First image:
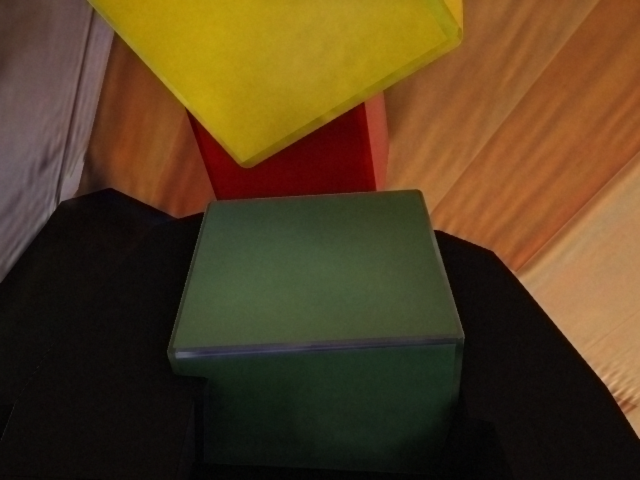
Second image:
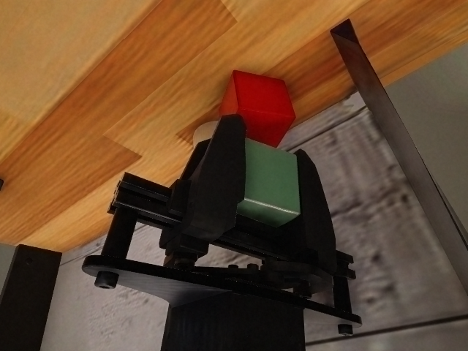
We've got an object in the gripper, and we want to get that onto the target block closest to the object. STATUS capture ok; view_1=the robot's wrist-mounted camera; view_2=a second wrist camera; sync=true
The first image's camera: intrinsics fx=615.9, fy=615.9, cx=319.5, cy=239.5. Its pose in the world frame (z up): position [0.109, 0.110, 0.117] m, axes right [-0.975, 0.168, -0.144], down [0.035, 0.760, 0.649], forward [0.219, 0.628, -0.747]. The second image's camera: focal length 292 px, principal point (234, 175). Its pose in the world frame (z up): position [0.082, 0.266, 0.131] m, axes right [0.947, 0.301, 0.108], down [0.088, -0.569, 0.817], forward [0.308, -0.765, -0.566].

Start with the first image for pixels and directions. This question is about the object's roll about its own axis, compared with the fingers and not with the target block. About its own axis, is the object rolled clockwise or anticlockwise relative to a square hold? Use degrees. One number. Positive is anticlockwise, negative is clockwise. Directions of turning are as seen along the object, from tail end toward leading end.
9.8
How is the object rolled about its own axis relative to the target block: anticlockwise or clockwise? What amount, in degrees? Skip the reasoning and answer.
5.8° clockwise
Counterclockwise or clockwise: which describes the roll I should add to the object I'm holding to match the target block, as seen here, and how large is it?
Counterclockwise, 5.8°.
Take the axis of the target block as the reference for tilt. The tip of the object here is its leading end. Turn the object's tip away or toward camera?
toward
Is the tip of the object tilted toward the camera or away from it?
away
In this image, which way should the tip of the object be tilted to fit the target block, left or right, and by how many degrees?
Right, 7.3 degrees
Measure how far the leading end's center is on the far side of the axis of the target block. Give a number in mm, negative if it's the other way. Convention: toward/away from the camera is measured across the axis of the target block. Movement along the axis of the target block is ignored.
0.4
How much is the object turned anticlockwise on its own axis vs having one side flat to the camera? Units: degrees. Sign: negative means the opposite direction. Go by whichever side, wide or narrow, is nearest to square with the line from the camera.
3.0
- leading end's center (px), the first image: (320, 277)
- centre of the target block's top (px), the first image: (286, 171)
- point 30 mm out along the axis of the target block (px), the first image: (246, 295)
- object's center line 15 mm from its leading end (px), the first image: (321, 351)
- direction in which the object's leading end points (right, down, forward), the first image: [-0.01, -0.58, 0.81]
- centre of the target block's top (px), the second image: (258, 134)
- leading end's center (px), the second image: (251, 162)
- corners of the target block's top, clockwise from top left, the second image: (239, 107), (297, 117), (273, 155), (222, 149)
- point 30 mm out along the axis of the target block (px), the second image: (268, 182)
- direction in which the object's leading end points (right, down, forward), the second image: [0.07, -0.83, 0.56]
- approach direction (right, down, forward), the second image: [-0.11, -0.82, 0.57]
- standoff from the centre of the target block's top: 22.6 mm
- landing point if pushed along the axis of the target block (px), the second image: (244, 126)
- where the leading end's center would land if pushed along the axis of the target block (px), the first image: (339, 187)
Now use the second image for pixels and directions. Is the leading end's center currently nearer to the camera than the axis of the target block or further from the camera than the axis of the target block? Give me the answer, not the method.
nearer
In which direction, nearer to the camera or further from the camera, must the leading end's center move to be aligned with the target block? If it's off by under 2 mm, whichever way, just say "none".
further
